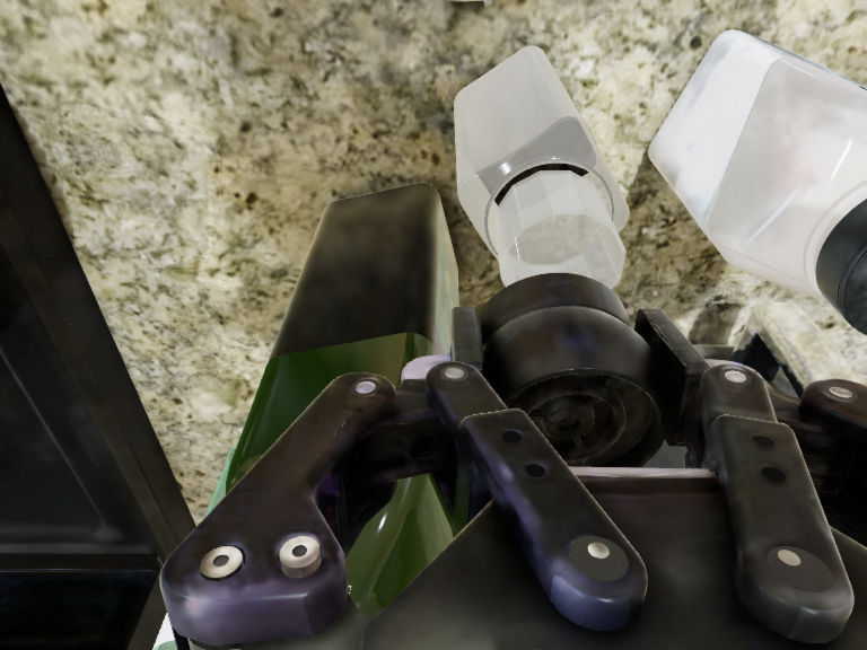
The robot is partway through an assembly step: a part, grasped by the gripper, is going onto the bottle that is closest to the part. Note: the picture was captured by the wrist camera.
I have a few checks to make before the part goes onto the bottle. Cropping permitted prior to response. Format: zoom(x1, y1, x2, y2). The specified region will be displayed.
zoom(360, 140, 740, 520)
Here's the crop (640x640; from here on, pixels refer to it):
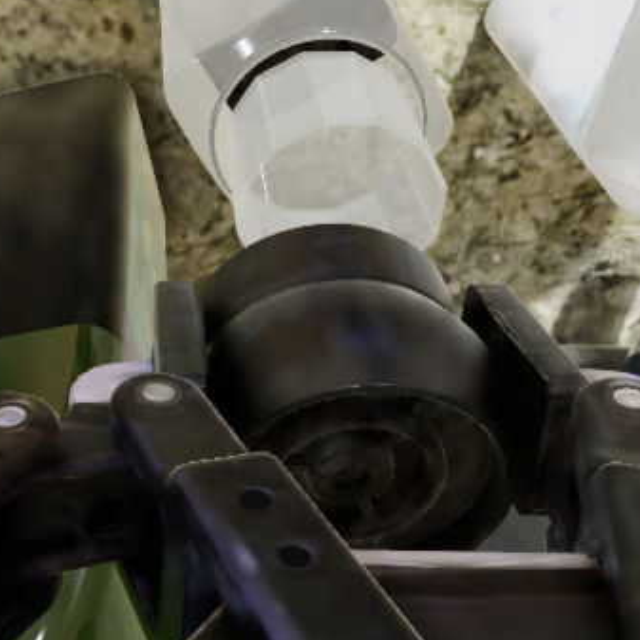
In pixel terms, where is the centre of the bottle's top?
(340, 212)
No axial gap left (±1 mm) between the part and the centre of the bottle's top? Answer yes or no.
no
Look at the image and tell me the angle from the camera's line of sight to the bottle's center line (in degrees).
33
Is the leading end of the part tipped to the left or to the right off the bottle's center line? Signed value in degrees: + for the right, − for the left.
0
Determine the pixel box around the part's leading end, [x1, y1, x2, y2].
[185, 222, 450, 423]
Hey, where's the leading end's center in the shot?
(316, 331)
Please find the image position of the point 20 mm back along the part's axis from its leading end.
(335, 410)
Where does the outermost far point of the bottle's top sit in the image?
(360, 291)
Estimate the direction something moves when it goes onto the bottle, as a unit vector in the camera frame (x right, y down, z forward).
[0.02, -0.60, 0.80]
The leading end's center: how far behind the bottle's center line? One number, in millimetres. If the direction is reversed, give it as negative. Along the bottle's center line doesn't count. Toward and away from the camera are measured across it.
4.7
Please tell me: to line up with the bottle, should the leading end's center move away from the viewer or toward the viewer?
toward
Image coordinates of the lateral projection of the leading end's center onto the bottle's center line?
(366, 297)
